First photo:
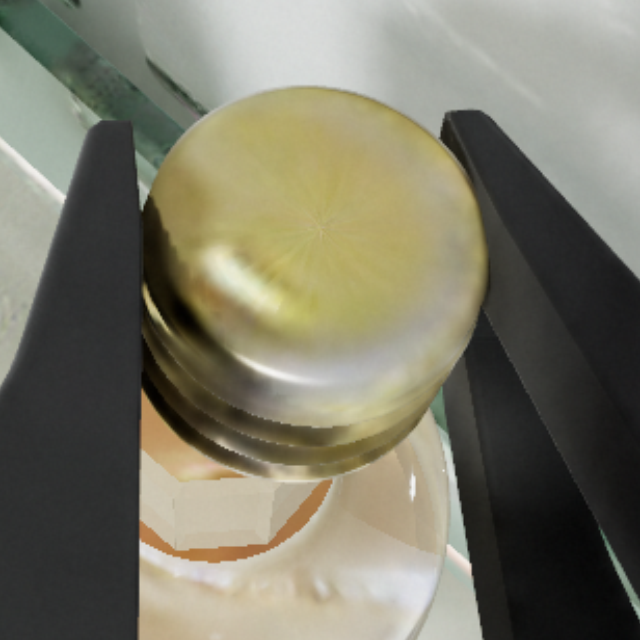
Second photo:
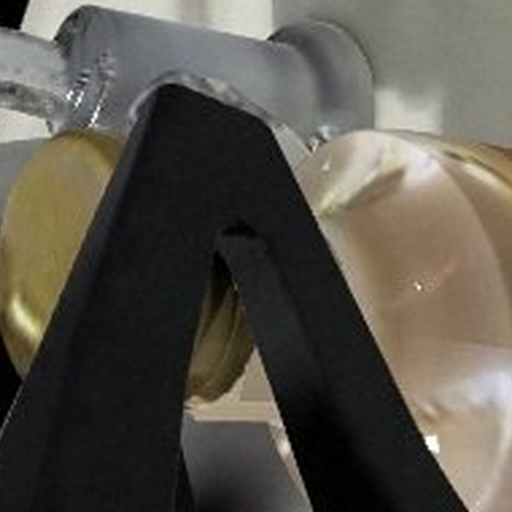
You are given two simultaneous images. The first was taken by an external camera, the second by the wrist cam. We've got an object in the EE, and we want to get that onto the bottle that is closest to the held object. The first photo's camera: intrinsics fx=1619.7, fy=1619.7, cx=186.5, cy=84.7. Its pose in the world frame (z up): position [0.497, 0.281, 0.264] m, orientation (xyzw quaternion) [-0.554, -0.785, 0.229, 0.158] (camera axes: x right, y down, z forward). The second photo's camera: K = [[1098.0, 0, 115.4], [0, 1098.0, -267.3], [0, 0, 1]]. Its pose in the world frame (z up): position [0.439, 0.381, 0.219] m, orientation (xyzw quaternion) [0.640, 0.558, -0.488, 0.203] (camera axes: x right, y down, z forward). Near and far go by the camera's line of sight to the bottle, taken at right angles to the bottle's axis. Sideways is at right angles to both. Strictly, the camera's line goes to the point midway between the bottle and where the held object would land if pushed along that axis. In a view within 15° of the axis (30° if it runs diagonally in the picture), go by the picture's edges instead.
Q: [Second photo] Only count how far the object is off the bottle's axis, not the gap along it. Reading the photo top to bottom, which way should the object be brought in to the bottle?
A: Toward the bottom
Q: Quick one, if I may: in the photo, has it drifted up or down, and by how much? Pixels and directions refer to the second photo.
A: Up, 4.1 mm
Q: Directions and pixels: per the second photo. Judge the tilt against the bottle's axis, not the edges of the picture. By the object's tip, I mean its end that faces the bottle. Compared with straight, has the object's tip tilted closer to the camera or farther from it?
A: Farther from the camera.
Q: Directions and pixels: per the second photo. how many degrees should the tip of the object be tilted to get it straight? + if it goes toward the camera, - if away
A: +4°
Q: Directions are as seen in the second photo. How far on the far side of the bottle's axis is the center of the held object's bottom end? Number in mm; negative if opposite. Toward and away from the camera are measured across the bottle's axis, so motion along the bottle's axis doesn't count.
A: -5.0
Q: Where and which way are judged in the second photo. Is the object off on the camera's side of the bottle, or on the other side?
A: the camera's side
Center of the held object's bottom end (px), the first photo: [286, 324]
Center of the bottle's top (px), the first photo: [213, 380]
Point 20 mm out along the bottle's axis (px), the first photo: [215, 276]
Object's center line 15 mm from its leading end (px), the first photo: [311, 245]
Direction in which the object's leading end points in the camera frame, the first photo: [-0.07, 0.51, 0.86]
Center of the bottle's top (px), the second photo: [201, 312]
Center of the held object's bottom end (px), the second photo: [187, 270]
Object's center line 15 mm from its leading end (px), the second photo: [74, 261]
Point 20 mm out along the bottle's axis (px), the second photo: [47, 303]
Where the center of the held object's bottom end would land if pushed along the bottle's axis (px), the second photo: [227, 273]
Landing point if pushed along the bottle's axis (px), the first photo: [283, 351]
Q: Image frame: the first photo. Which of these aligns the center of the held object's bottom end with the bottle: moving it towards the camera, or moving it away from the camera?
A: Towards
